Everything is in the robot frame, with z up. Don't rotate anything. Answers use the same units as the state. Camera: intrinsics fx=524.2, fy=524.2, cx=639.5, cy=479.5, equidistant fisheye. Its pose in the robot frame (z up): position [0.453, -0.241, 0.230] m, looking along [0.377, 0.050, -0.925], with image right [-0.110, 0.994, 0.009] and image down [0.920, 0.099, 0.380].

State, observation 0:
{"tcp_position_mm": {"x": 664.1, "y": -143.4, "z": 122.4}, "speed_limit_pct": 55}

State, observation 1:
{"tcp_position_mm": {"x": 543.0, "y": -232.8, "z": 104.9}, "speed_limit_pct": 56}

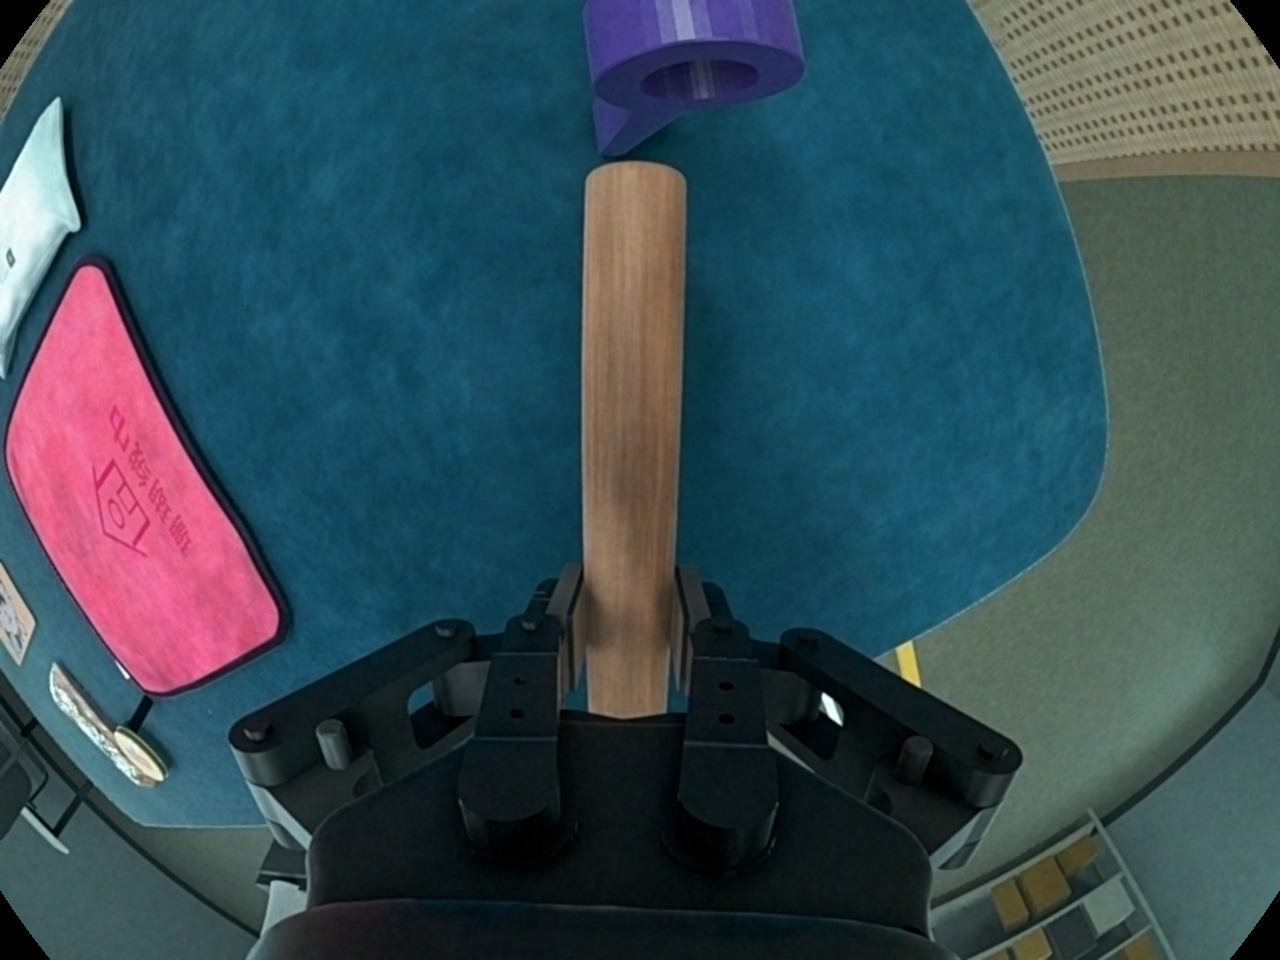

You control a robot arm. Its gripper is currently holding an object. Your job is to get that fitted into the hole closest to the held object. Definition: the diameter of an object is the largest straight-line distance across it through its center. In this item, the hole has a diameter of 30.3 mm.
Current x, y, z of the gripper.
{"x": 543.0, "y": -232.8, "z": 104.9}
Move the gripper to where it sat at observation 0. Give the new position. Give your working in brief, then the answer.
Now at {"x": 543.0, "y": -232.8, "z": 104.9}
Move by {"x": 121.1, "y": 89.4, "z": 17.5}
x: 543.0 + 121.1 = 664.1
y: -232.8 + 89.4 = -143.4
z: 104.9 + 17.5 = 122.4
Final answer: {"x": 664.1, "y": -143.4, "z": 122.4}
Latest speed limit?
56%
